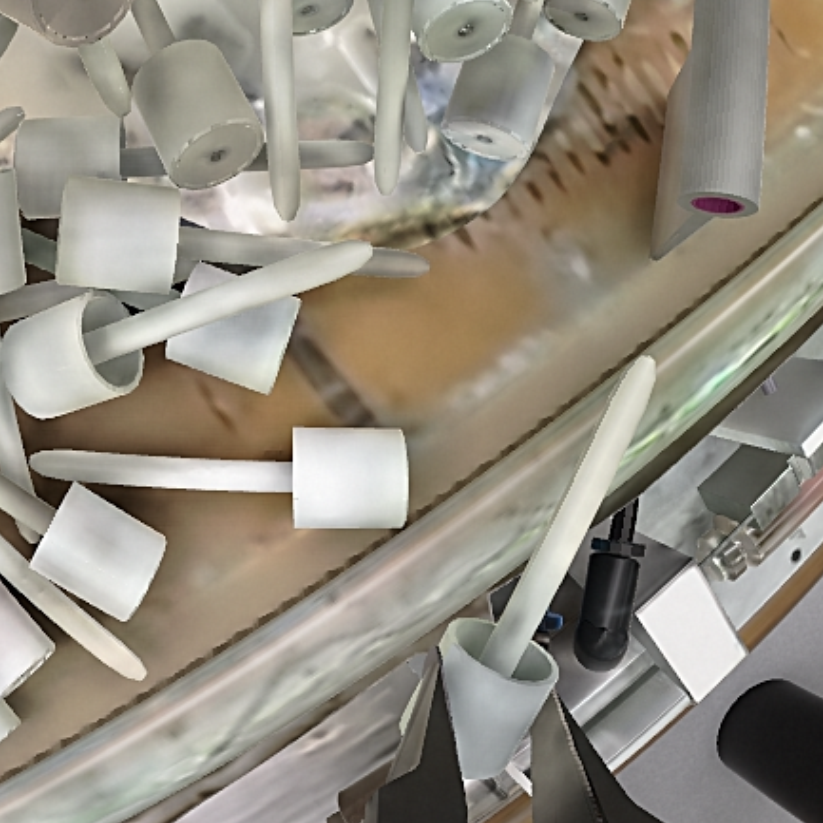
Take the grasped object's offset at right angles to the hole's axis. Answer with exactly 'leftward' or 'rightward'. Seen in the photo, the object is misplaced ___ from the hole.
leftward
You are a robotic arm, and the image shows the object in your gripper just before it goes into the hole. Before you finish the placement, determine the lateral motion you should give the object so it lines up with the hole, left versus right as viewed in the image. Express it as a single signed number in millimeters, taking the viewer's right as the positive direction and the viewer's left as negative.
+8.1 mm
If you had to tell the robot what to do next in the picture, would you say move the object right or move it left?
I'd say move it right.
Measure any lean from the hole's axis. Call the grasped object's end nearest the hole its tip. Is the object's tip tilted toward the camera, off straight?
Yes.
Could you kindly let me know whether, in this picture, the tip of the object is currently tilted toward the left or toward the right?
The tip is tilted toward the right.
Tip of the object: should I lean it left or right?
Left.
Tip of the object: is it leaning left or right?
Right.
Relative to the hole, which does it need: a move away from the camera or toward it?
away
